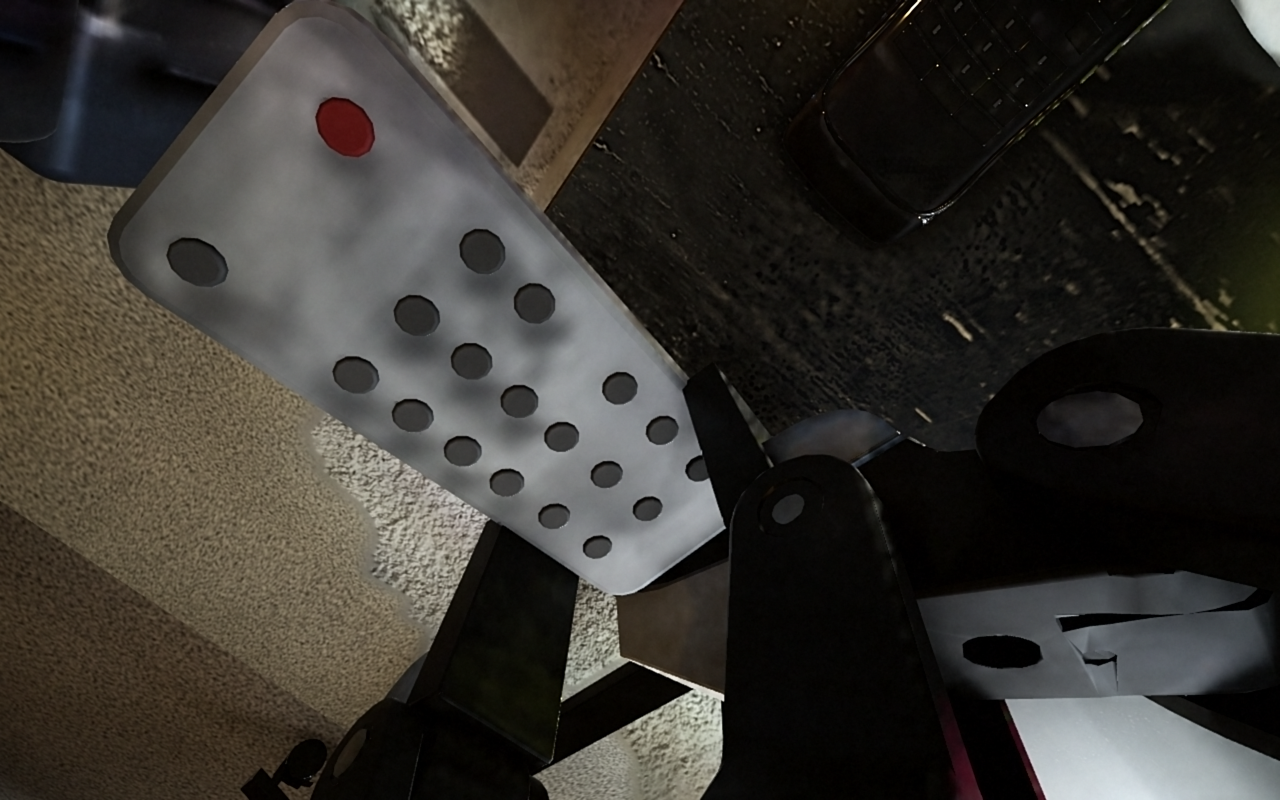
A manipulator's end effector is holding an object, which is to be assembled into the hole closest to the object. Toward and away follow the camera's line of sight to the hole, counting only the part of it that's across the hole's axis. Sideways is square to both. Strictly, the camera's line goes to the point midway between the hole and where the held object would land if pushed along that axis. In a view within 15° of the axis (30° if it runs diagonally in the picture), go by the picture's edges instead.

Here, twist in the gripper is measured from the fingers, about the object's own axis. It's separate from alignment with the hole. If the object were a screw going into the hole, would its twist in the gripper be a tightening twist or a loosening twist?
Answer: It would be a loosening twist of 6 degrees.
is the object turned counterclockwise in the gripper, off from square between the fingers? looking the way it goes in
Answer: yes
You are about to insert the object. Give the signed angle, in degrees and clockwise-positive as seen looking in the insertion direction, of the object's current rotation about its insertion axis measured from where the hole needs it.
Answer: -11°
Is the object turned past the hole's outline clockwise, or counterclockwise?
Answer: counterclockwise
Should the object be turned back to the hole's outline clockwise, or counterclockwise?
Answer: clockwise
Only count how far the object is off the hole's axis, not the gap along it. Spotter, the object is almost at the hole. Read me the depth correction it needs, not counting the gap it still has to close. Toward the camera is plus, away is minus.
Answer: -9.7 mm
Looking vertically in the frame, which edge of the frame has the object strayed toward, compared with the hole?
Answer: The bottom edge
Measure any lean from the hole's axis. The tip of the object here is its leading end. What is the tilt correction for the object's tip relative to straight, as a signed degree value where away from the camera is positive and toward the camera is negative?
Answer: +9°
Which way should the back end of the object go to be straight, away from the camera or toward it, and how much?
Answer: Toward the camera, 9 degrees.
